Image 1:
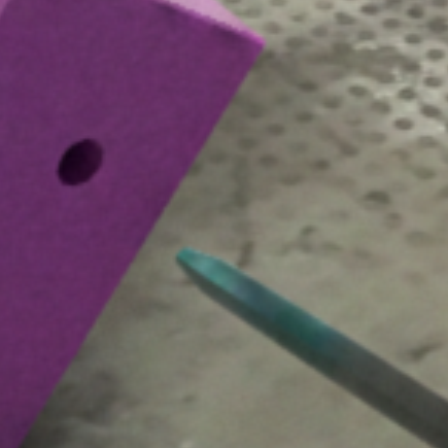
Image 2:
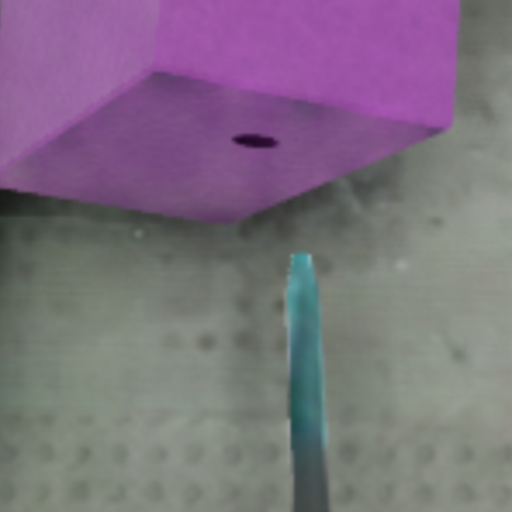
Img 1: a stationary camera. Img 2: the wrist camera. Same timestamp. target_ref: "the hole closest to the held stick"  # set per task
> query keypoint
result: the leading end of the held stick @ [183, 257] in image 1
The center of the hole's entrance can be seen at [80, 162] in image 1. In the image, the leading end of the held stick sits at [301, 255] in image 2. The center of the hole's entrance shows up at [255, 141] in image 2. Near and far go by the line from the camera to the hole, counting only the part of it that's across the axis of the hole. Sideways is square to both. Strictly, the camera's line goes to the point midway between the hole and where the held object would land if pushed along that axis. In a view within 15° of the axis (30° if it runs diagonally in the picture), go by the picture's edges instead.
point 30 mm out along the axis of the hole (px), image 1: [274, 352]
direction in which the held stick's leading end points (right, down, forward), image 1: [-0.73, -0.37, 0.57]
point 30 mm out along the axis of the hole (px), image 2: [232, 434]
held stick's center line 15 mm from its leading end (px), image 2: [306, 396]
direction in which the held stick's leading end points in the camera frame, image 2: [-0.07, -0.95, 0.32]
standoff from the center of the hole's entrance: 10.6 mm
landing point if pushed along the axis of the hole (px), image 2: [308, 157]
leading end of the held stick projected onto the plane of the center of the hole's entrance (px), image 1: [120, 196]

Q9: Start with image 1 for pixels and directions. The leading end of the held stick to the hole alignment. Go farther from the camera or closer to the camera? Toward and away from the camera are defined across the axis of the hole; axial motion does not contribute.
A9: closer

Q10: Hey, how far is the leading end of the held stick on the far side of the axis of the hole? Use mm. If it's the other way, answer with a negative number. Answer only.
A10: 7.2

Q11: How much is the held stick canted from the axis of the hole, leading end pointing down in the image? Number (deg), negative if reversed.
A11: 9

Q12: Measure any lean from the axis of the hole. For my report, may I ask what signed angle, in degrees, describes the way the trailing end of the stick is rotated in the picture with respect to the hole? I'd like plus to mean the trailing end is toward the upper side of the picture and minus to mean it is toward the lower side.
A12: +9°
